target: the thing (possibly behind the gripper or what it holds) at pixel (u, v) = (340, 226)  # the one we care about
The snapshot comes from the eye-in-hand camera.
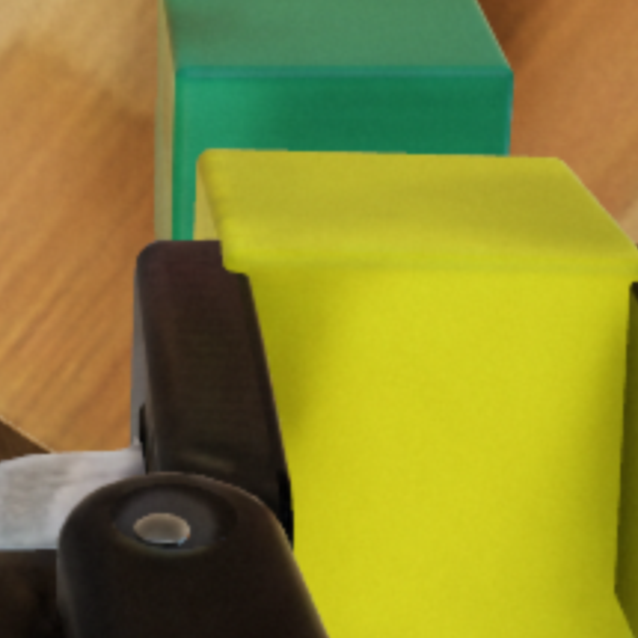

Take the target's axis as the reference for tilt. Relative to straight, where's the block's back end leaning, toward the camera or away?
It's leaning toward the camera.
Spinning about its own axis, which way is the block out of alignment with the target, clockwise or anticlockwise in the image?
It's out clockwise.
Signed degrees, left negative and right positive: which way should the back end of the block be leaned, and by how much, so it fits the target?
-3°
